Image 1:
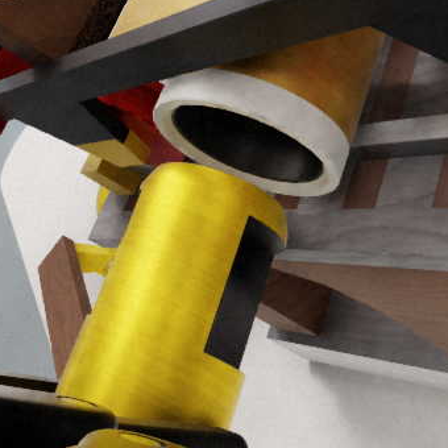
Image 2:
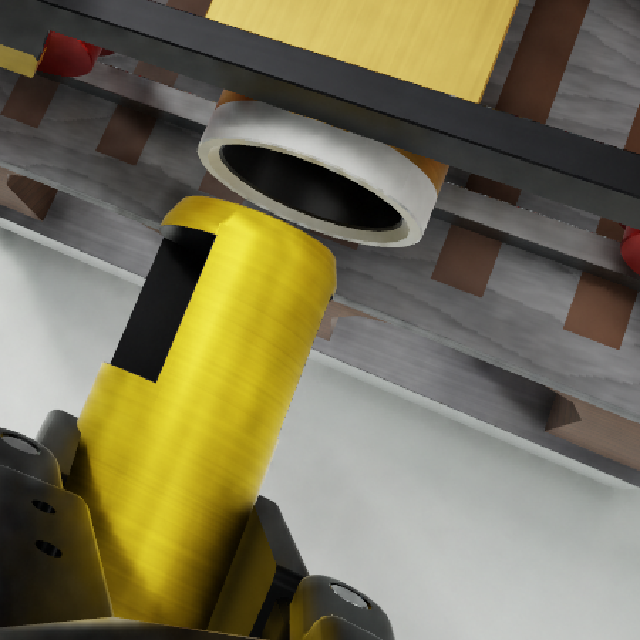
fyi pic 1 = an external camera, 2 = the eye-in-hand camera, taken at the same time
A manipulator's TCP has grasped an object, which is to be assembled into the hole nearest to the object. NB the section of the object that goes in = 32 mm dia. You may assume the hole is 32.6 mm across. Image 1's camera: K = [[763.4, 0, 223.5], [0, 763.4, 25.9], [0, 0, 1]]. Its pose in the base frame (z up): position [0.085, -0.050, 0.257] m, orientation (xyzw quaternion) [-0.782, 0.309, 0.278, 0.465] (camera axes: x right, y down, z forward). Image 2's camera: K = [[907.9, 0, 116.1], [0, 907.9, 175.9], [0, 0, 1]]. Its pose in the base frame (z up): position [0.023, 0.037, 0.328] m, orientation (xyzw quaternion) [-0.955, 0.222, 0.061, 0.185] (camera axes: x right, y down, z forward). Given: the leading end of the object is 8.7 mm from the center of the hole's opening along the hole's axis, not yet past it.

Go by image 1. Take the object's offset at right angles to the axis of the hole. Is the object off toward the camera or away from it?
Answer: away

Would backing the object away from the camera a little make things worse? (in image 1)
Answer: Yes

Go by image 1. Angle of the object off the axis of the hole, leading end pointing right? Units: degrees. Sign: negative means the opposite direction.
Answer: -1

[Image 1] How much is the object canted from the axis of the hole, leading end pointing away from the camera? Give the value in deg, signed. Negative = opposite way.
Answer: +1
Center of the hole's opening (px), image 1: (243, 149)
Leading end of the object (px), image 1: (220, 193)
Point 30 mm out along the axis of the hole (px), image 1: (190, 291)
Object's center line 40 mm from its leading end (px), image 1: (148, 393)
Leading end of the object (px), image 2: (257, 230)
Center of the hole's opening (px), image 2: (305, 193)
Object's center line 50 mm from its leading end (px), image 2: (146, 506)
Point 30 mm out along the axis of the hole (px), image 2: (238, 353)
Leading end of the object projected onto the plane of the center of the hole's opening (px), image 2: (276, 186)
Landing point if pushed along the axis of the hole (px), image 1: (234, 155)

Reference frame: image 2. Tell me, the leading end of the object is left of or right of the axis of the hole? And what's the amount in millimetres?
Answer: Left, 5.1 mm

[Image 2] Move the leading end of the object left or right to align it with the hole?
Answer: Right
